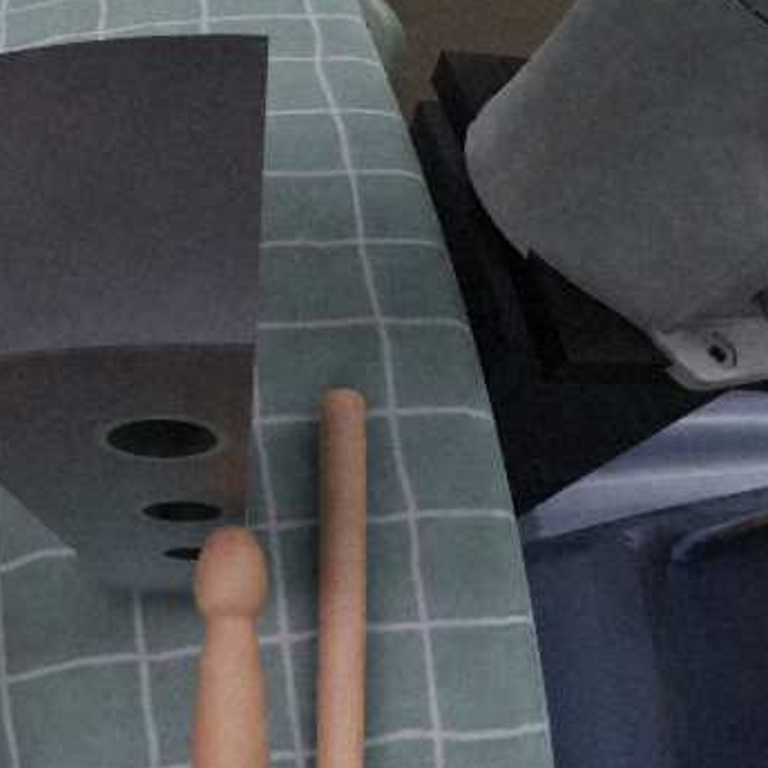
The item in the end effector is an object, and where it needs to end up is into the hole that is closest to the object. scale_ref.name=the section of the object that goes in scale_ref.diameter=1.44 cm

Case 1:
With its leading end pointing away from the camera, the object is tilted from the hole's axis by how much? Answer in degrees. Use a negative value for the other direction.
-1
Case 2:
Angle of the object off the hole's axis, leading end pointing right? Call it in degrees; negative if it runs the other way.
-1
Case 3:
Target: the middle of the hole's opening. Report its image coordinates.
(182, 512)
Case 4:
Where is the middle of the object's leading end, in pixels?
(231, 526)
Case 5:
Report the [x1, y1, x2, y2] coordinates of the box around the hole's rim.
[142, 501, 223, 521]
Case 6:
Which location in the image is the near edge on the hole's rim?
(181, 501)
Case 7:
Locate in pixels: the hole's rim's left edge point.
(142, 511)
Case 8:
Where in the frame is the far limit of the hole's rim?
(183, 521)
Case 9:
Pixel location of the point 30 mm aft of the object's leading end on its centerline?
(230, 678)
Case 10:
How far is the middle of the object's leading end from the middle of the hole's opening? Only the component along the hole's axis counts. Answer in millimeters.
2.9 mm
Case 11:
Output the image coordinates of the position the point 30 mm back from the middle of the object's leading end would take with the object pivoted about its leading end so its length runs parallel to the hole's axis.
(227, 678)
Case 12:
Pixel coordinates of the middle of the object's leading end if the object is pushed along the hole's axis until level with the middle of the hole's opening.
(231, 512)
